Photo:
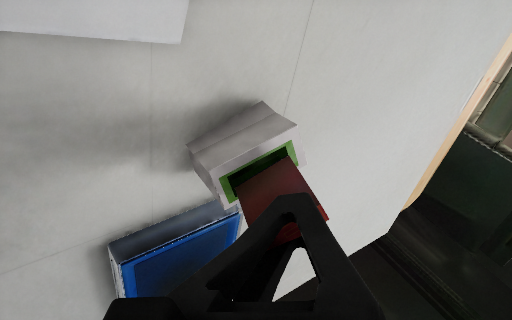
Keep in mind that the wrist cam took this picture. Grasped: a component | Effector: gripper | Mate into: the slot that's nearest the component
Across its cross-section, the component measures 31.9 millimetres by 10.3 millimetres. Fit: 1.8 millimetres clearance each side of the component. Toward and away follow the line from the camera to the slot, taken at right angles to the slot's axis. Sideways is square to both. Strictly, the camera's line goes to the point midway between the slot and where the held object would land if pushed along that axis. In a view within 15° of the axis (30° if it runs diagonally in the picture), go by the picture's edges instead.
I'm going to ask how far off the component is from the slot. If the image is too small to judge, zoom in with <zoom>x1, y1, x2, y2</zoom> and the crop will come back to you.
<zoom>160, 90, 350, 280</zoom>
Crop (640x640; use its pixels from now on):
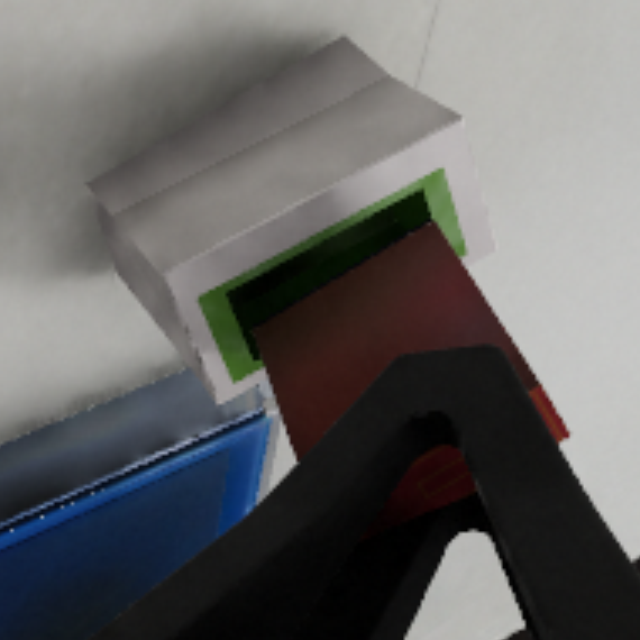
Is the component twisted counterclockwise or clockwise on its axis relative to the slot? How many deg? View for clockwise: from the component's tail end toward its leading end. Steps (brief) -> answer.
Across its leading end, its midline runs from (266, 347) to (445, 239)
Matched to the slot, that would run from (257, 332) to (453, 255)
So it's rolled about 12° counterclockwise
Answer: 12 degrees counterclockwise
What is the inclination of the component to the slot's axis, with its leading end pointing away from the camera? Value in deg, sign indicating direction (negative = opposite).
4
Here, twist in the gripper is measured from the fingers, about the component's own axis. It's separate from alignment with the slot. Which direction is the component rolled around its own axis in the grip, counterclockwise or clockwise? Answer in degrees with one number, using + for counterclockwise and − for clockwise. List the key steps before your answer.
Across its leading end, its midline runs from (266, 347) to (445, 239)
Square in the fingers, that would run from (258, 333) to (452, 254)
So it's rolled about 11° counterclockwise
Answer: 11
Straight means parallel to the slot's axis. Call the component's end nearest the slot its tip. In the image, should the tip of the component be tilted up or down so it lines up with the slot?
down
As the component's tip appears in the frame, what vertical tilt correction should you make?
Tip tilted down
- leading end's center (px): (355, 293)
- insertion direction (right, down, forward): [-0.43, -0.37, 0.82]
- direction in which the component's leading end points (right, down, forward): [-0.24, -0.49, 0.84]
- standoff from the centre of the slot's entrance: 7.4 mm
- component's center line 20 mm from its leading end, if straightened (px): (420, 352)
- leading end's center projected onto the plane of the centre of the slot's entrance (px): (334, 274)
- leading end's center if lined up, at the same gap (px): (360, 294)
